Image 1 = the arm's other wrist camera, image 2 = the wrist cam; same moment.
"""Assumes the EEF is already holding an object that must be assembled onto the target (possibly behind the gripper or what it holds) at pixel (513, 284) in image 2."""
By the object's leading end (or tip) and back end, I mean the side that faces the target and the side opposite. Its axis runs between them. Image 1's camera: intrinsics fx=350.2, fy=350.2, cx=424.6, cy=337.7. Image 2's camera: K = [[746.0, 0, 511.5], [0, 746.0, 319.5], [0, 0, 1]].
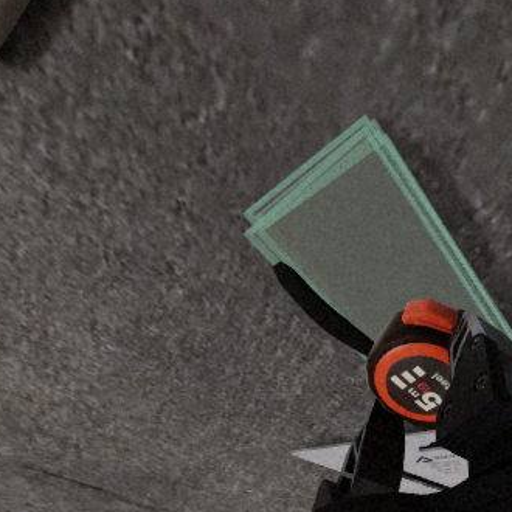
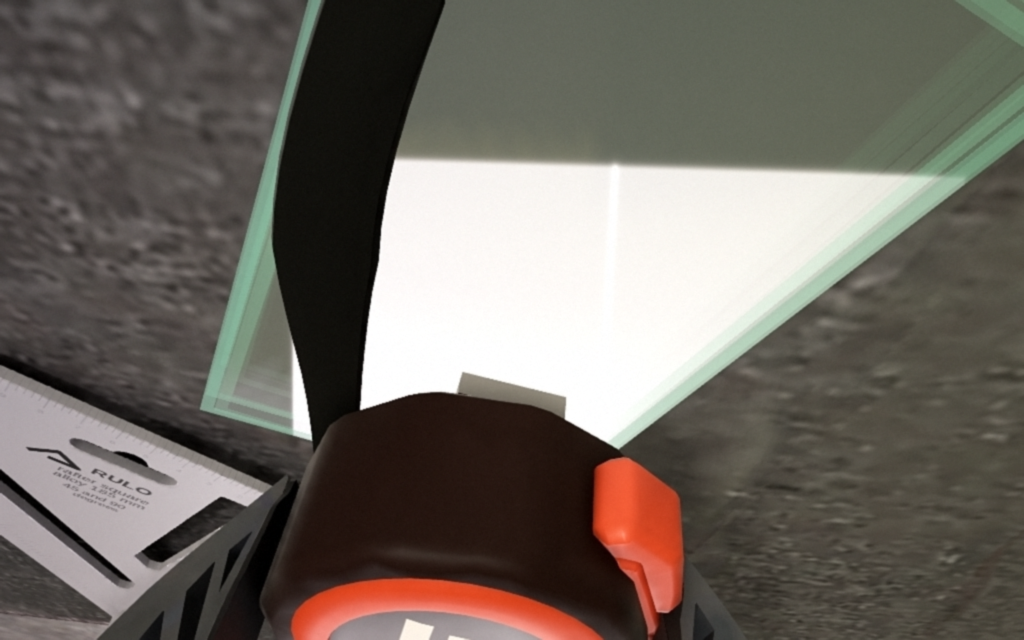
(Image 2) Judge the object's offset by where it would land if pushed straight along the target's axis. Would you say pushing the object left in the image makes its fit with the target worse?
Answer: Yes

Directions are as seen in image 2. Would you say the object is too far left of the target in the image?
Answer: Yes

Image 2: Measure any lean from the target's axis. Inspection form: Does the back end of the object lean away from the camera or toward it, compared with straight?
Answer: The back end leans 7.0° toward the camera.

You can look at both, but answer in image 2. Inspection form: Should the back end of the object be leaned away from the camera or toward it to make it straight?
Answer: The back end should be leaned 7.0° away from the camera.

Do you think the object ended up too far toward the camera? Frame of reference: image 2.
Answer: No

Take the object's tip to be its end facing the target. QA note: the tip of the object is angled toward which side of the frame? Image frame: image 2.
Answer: Right

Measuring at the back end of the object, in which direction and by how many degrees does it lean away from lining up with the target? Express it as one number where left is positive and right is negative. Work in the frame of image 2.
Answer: +1.6°
